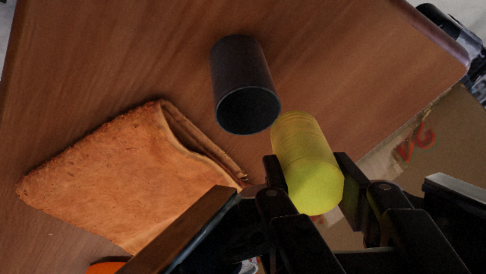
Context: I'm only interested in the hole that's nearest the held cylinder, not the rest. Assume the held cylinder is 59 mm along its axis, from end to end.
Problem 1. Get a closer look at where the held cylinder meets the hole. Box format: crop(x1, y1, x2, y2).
crop(130, 4, 400, 274)
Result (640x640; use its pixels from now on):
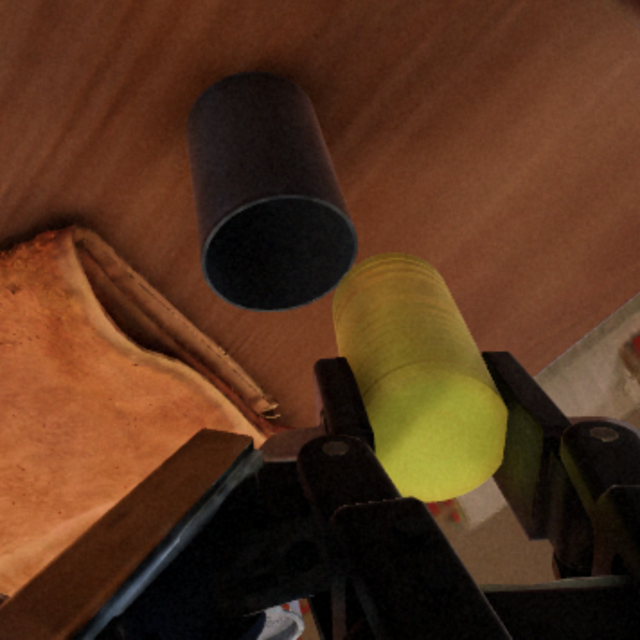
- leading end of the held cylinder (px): (390, 306)
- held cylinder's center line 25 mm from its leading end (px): (405, 353)
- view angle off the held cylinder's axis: 26°
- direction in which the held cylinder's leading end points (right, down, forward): [0.00, -0.43, 0.90]
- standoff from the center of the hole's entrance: 25.7 mm
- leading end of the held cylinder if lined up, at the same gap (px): (296, 326)
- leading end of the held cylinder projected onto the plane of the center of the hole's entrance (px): (367, 239)
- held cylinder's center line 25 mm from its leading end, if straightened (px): (417, 384)
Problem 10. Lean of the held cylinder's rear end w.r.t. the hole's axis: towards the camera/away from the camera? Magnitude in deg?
23° towards
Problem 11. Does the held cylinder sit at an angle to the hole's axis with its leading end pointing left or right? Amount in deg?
2° right
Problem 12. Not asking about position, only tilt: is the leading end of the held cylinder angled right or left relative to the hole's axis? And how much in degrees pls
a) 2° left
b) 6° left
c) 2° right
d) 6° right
c
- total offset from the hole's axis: 24.4 mm
